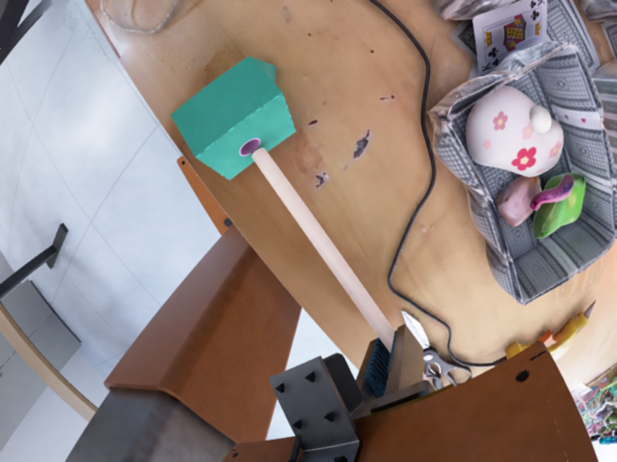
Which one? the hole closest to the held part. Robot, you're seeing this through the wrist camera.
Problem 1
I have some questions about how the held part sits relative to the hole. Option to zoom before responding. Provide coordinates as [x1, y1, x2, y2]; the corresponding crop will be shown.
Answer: [210, 120, 310, 220]
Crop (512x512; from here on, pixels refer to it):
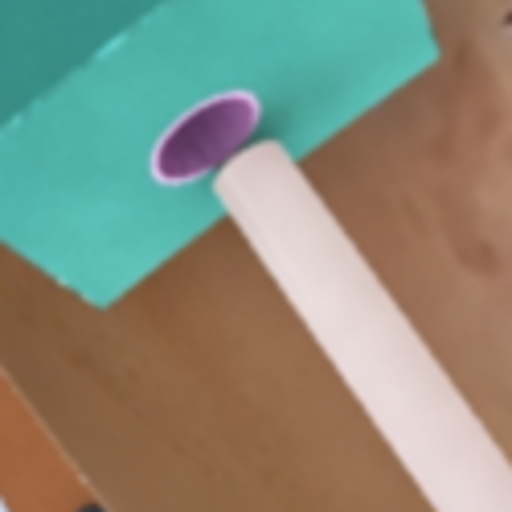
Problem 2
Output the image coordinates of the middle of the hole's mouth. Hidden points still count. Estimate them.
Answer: [205, 138]
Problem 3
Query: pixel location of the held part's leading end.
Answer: [247, 167]
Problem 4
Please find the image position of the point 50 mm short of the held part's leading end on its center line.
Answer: [459, 464]
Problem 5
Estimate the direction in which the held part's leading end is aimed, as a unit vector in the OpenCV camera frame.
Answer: [-0.57, -0.81, 0.14]
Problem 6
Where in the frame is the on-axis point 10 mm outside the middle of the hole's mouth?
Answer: [246, 194]
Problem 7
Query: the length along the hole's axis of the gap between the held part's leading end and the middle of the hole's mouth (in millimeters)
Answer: 2.7 mm
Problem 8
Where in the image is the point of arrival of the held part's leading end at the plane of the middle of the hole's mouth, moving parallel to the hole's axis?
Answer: [236, 152]
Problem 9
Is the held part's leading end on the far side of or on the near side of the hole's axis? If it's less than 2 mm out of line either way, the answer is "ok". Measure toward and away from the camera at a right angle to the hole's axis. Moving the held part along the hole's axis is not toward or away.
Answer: far side
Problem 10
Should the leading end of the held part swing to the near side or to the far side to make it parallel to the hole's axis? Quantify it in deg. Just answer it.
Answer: near side, 1 degree
